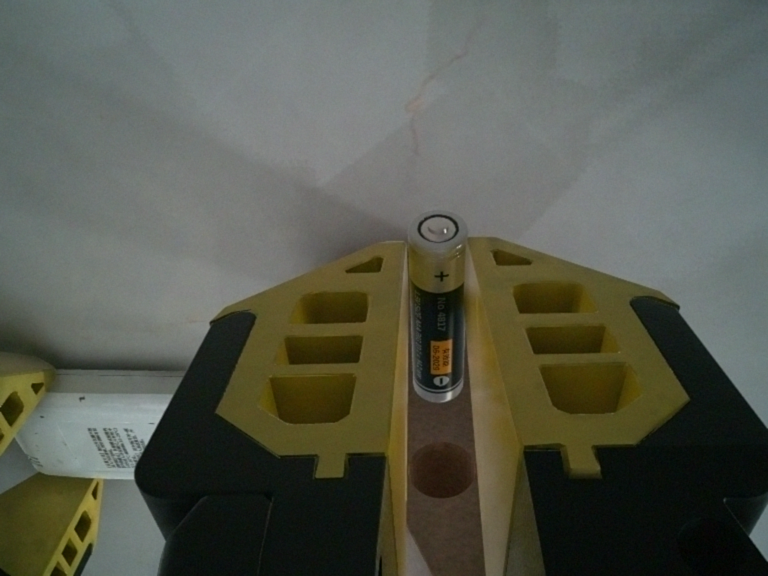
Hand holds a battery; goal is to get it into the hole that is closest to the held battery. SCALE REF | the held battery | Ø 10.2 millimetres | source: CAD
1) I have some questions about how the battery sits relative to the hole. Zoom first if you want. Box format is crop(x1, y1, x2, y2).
crop(280, 180, 660, 560)
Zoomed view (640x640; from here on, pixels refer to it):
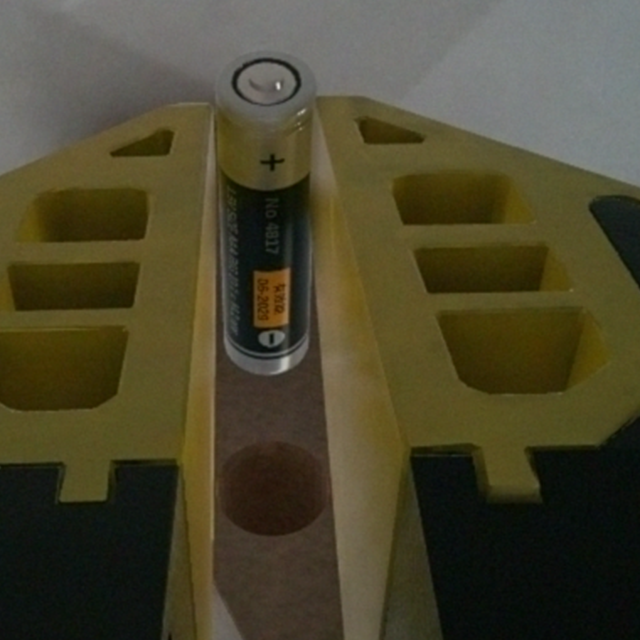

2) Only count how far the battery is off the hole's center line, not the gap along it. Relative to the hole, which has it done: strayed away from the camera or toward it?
toward

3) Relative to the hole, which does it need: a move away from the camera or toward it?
away

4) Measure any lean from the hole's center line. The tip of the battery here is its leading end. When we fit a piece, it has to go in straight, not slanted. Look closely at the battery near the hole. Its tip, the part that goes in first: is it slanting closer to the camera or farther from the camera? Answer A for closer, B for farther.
B

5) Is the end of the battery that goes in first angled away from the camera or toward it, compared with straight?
away

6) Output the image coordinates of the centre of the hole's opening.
(272, 487)

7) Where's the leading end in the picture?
(266, 343)

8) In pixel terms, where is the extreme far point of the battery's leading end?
(264, 310)

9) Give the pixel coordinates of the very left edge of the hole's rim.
(215, 489)

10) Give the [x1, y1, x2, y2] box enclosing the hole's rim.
[215, 441, 329, 536]

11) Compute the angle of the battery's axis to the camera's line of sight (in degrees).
36°

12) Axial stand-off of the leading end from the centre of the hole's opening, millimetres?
34.1 mm

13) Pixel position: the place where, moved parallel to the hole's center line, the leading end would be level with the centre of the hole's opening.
(274, 506)

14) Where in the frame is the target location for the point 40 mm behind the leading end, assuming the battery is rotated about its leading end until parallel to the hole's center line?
(253, 86)
